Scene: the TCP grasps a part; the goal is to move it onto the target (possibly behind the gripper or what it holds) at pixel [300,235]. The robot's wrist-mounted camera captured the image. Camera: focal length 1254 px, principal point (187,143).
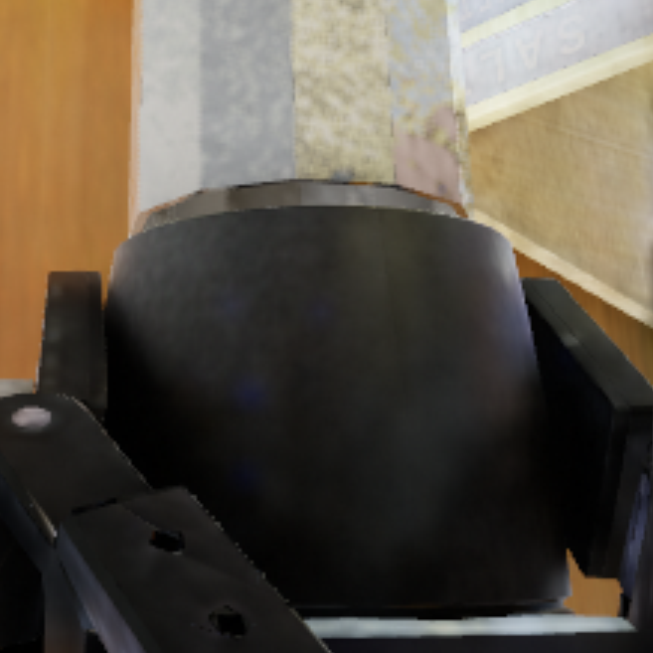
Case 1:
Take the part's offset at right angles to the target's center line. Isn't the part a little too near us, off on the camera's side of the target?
Yes
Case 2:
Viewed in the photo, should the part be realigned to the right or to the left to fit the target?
Left
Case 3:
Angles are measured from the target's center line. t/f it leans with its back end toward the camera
false
